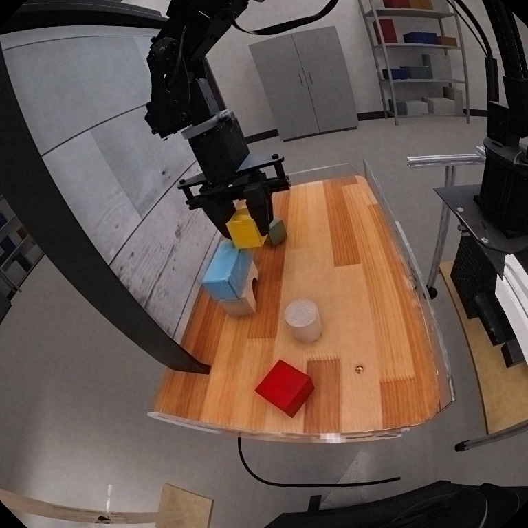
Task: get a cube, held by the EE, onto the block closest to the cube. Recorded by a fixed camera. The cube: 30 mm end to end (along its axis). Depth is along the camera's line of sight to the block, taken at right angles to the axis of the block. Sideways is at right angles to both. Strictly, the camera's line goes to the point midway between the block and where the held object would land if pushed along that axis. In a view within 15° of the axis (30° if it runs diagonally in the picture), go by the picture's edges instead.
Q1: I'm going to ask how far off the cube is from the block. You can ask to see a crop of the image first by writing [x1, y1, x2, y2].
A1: [180, 140, 330, 290]
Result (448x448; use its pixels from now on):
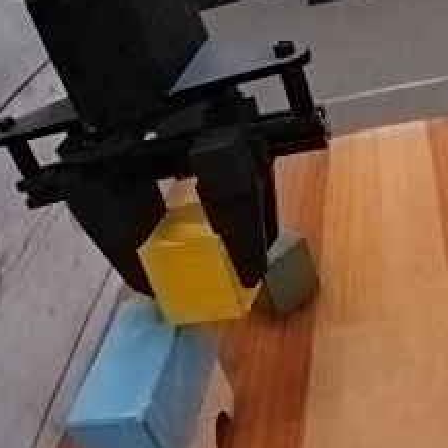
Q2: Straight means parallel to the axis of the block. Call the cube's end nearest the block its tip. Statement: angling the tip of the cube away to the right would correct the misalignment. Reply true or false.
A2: true
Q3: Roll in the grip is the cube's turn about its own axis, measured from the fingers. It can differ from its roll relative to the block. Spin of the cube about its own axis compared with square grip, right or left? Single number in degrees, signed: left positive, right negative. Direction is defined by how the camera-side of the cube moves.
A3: 0
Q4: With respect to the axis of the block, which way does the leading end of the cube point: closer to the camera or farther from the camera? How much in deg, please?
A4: closer, 5 degrees
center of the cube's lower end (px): x=218, y=298
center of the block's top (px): x=130, y=353
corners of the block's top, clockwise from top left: x=121, y=299, x=194, y=289, x=142, y=420, x=61, y=424
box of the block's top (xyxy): [61, 289, 194, 424]
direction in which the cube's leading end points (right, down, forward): [0.28, 0.77, 0.58]
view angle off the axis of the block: 55 degrees
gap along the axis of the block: 3.4 mm
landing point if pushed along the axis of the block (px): x=221, y=305
